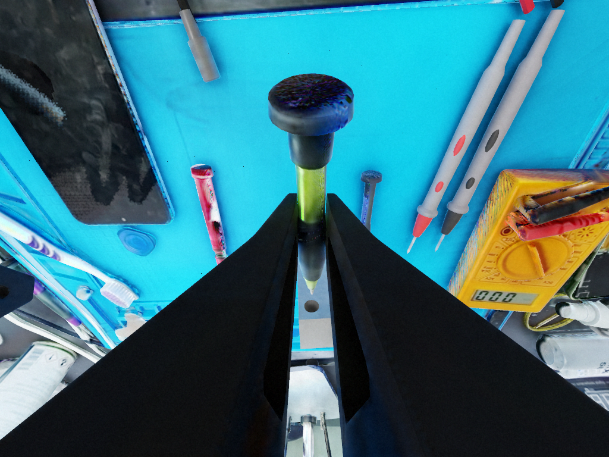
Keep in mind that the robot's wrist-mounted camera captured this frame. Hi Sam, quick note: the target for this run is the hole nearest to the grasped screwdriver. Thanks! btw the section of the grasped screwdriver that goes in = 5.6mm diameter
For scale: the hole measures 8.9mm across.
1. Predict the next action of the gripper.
Tilt the grasped screwdriver's rear end 20 degrees away from the camera, pivoting on its leading end. Then push it straight in.
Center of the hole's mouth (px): (311, 306)
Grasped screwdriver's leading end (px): (311, 293)
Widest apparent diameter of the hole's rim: 15 px
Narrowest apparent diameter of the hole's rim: 13 px
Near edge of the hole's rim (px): (311, 312)
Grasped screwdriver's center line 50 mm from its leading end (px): (311, 247)
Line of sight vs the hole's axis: 38 degrees
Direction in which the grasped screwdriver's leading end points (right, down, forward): [0.03, 0.58, 0.81]
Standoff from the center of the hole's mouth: 11.5 mm
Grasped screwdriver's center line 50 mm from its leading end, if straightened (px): (311, 218)
